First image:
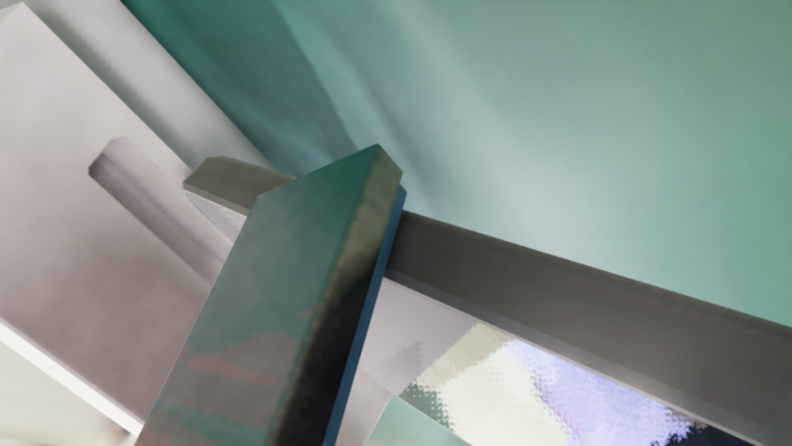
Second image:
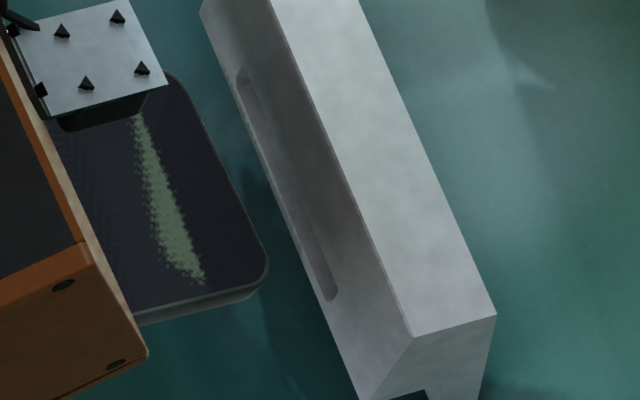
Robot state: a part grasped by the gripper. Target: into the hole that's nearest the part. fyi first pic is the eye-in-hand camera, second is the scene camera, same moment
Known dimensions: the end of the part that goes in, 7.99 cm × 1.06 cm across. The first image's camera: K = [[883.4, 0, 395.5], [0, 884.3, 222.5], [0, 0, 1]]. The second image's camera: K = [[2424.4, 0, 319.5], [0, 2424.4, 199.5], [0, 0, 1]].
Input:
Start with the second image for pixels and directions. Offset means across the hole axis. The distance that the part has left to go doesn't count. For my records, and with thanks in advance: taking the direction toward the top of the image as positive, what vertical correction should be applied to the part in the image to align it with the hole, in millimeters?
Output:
-7 mm

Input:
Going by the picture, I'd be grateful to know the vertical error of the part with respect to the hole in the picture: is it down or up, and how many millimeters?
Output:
Up, 7 mm

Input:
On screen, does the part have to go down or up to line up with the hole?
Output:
Down

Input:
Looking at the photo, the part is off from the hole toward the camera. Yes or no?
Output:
No

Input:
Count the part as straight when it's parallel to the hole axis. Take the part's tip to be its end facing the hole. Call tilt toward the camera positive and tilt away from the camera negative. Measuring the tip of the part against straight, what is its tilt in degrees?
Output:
-14.5°

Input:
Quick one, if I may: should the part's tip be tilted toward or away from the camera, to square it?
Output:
Toward

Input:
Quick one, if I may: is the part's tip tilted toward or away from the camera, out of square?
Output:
Away
